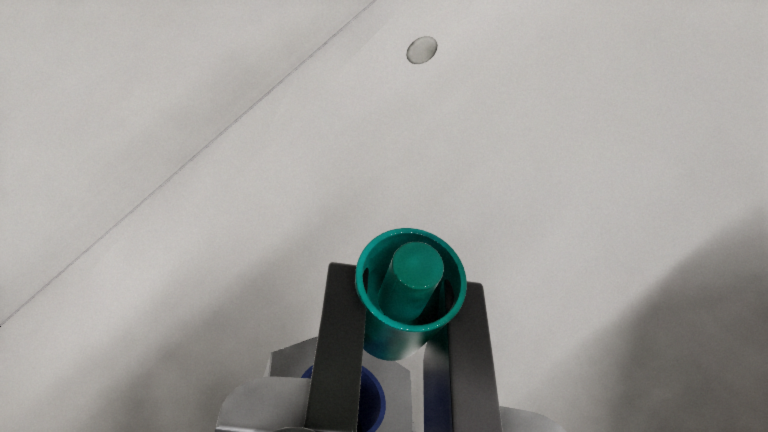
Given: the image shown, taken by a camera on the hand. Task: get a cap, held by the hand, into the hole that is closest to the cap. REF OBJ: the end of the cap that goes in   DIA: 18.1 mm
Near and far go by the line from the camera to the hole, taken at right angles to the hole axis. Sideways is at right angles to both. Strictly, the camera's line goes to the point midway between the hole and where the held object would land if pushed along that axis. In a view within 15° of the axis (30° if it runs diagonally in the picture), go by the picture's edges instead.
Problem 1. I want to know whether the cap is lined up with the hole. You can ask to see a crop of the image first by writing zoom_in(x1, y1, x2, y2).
zoom_in(210, 92, 550, 432)
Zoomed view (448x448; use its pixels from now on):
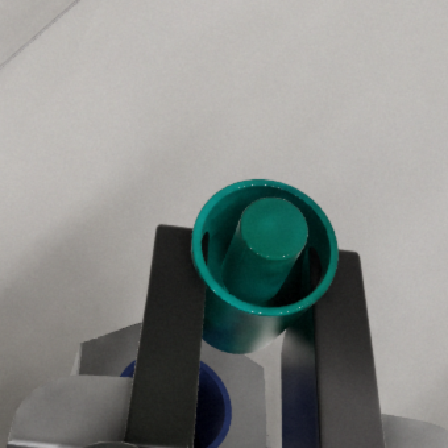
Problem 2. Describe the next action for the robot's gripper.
Tilt the cap's tail end 15° to the far side, pivoting on its leading end. Shift the cap 2 mm left. Then slide it straight in.
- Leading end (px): (236, 305)
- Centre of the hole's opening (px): (173, 404)
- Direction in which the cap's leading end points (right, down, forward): [-0.16, 0.48, 0.86]
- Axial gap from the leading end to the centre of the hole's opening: 33 mm
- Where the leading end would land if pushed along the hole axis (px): (183, 407)
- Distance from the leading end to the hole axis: 2 mm
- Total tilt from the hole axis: 15°
